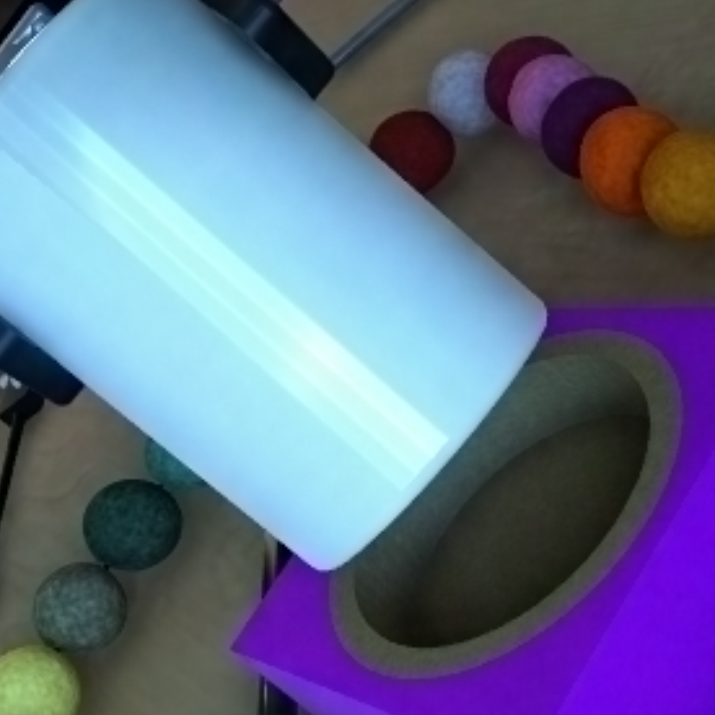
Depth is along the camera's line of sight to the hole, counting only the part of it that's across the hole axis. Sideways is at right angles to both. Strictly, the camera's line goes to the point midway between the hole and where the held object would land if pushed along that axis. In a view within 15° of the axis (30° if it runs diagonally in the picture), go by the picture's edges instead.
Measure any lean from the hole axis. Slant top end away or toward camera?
toward
